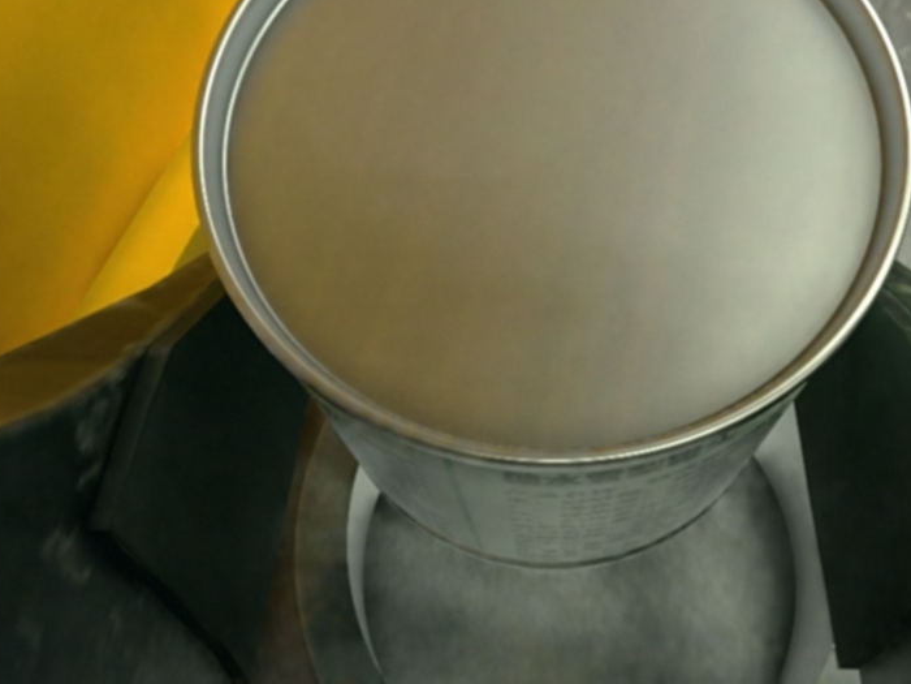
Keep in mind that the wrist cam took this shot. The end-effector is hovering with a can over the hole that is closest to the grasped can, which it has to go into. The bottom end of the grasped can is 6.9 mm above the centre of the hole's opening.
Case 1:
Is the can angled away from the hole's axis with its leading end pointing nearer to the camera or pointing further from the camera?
further

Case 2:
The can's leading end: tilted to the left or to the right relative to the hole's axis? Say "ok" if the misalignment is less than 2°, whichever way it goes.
right

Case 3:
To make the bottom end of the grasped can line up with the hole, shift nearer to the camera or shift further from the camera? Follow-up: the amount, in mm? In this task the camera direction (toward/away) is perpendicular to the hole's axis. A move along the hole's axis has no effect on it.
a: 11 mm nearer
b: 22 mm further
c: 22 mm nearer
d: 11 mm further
c
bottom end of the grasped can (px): (554, 336)
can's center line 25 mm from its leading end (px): (554, 270)
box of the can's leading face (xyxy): [330, 144, 776, 569]
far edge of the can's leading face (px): (610, 150)
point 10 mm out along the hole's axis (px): (608, 502)
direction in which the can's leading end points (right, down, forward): [-0.01, 0.47, 0.88]
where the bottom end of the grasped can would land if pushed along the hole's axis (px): (550, 353)
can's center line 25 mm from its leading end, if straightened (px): (568, 258)
